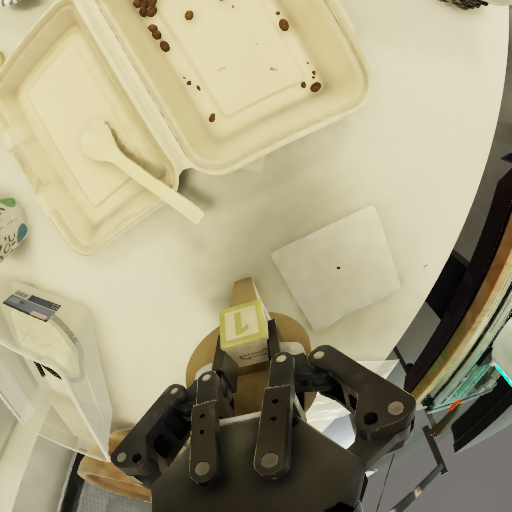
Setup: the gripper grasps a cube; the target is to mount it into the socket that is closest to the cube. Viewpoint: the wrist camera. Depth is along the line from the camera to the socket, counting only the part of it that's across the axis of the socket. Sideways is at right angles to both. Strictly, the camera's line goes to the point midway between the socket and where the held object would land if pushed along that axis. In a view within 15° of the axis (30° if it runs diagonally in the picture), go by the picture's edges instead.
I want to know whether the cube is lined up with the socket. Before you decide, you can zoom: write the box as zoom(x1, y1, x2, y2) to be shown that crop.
zoom(220, 260, 350, 390)
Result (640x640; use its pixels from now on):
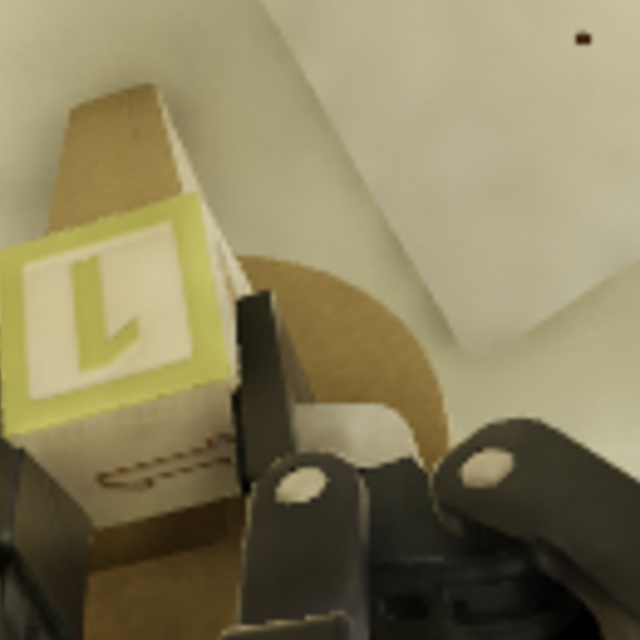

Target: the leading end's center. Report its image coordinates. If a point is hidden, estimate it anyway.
x=182, y=417

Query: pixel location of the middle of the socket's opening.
x=118, y=480

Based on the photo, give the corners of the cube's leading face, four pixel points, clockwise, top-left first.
x=79, y=358, x=262, y=305, x=298, y=480, x=95, y=533

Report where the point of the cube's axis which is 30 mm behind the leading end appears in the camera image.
x=108, y=305

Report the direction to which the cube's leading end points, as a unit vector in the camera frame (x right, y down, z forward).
[0.31, 0.72, 0.62]

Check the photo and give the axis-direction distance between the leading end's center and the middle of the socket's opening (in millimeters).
8.7 mm

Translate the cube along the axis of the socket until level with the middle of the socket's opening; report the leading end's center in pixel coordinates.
x=201, y=453

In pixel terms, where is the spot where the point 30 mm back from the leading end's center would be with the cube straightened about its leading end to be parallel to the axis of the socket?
x=105, y=272

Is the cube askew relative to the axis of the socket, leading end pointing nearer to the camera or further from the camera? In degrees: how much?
Further, 10.6°

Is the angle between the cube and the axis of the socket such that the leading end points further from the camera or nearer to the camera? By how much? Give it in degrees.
Further, 10.6°

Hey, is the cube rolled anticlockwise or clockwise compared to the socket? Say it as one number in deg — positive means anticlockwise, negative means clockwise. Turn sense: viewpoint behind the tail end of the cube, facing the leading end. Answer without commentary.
0.3

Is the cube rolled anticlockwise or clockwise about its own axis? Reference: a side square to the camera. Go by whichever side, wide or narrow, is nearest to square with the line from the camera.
Clockwise
